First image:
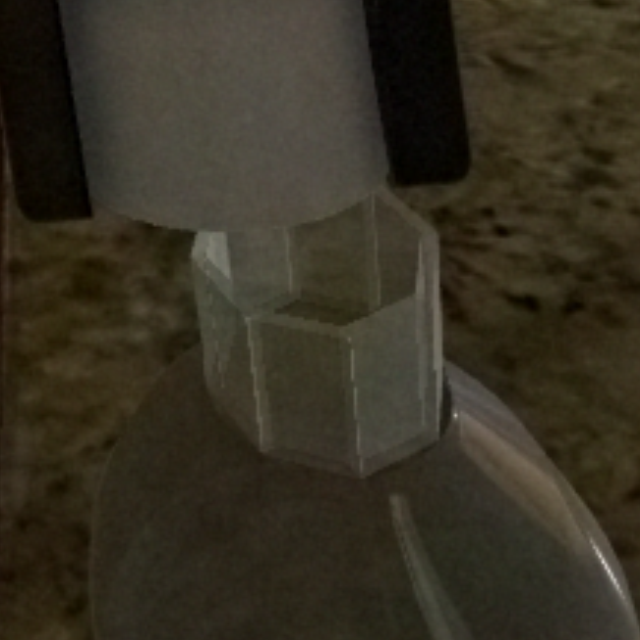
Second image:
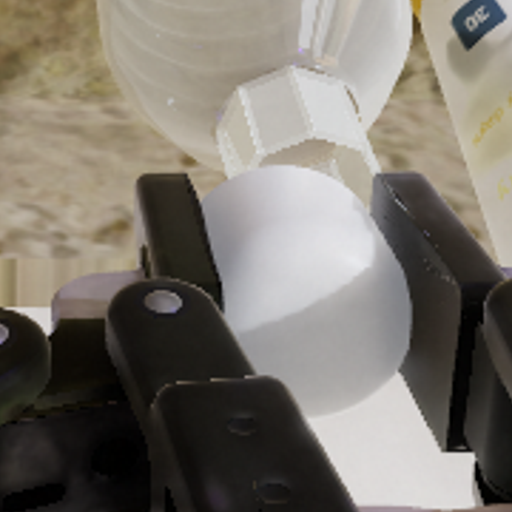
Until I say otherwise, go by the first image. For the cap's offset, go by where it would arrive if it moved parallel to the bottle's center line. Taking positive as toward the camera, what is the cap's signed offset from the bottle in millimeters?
+2.5 mm

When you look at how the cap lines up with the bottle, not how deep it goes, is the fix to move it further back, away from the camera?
Yes

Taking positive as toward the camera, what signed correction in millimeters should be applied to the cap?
-2.5 mm

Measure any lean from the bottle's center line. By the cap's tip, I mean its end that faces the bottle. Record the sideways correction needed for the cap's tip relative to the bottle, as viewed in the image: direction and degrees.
Left, 2°

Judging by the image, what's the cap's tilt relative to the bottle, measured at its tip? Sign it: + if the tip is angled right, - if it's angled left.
2°

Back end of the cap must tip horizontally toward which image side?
Right

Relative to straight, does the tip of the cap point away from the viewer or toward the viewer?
toward

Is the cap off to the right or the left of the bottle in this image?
The left

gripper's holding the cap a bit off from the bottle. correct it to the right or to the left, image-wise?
to the right
